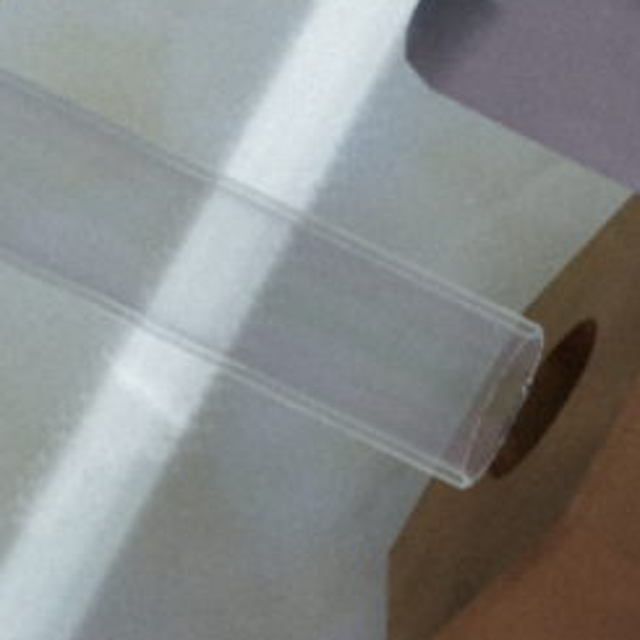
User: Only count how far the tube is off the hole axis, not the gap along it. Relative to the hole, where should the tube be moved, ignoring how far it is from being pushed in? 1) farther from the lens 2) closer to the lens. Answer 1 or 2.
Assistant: 1
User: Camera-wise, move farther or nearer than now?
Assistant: Farther
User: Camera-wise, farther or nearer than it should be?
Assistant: Nearer
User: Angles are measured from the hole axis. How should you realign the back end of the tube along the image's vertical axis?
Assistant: Tilt it up
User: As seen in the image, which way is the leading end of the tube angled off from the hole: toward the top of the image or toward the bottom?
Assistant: top
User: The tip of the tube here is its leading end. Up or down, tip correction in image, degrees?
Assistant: Down 7°
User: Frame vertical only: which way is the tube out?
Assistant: Toward the bottom
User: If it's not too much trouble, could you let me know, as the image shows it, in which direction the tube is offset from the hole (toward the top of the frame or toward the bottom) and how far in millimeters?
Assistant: Toward the bottom of the frame, 2.5 mm
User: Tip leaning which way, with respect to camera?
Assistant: Toward the camera.
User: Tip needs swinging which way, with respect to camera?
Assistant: Away from the camera.
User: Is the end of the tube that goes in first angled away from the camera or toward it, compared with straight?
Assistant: toward
